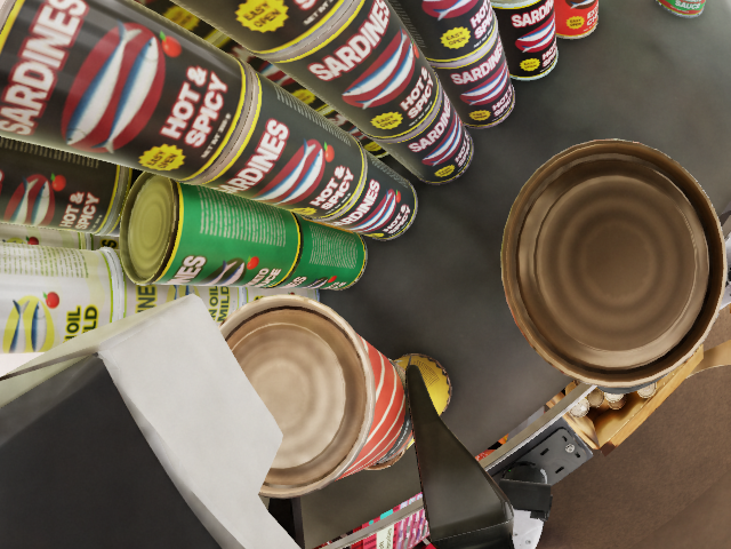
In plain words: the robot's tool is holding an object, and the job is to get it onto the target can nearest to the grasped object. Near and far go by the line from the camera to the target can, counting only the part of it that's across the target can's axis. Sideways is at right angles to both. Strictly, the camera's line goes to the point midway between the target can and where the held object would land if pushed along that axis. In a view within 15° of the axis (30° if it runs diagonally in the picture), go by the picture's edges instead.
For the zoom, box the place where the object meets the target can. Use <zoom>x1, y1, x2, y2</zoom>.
<zoom>200, 149, 600, 549</zoom>
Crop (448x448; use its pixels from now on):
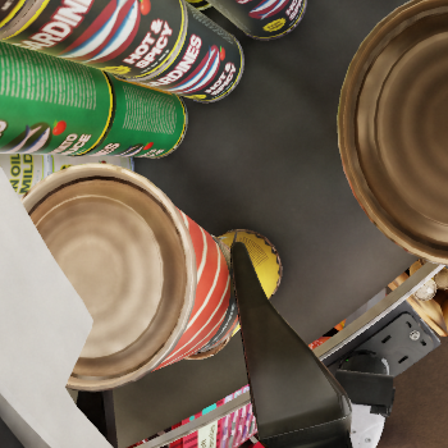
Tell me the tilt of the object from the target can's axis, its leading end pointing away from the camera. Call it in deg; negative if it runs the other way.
20
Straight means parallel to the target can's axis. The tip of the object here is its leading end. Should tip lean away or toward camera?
toward
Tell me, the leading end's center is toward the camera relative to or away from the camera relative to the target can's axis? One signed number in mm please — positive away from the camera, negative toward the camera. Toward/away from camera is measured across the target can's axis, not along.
-18.9
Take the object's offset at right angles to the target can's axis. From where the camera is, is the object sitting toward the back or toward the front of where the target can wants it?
front
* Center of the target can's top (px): (181,310)
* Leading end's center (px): (183,291)
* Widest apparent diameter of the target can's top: 111 px
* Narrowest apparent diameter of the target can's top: 93 px
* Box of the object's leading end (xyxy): [125, 230, 247, 354]
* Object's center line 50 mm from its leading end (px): (139,285)
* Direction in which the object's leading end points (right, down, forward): [0.27, 0.38, 0.89]
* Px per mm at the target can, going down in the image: 2.1
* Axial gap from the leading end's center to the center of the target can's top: 19.1 mm
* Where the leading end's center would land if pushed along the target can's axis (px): (203,280)
